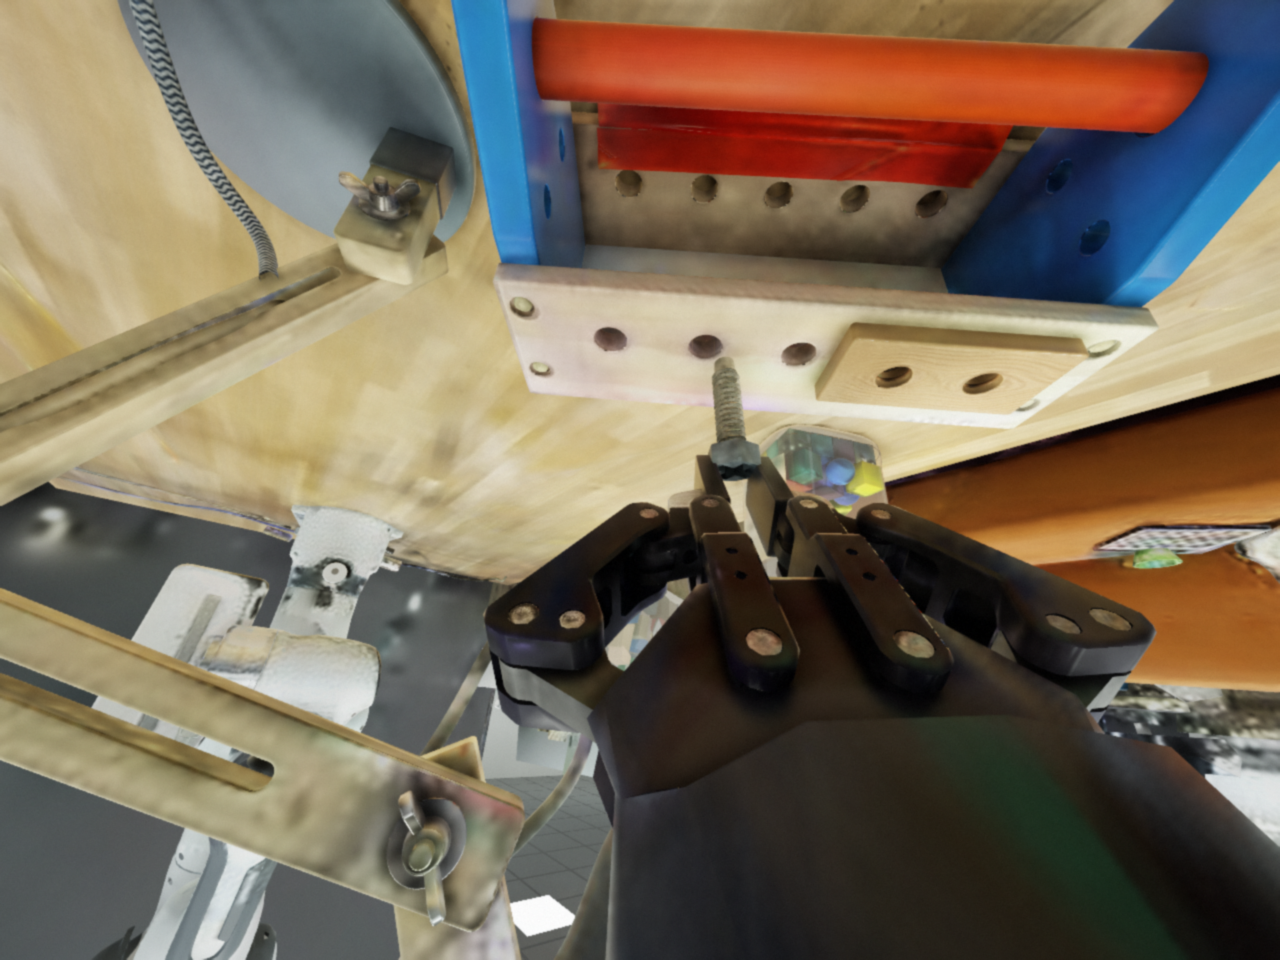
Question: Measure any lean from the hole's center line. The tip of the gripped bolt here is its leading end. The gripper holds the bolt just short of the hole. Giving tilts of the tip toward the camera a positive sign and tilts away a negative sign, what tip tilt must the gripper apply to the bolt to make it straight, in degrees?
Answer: -3°

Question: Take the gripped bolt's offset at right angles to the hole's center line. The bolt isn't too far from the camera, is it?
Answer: Yes, it is.

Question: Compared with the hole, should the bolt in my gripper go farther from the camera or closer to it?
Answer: It should go closer to the camera.

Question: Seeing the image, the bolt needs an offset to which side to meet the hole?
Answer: The left

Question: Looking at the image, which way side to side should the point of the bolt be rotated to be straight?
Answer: Right
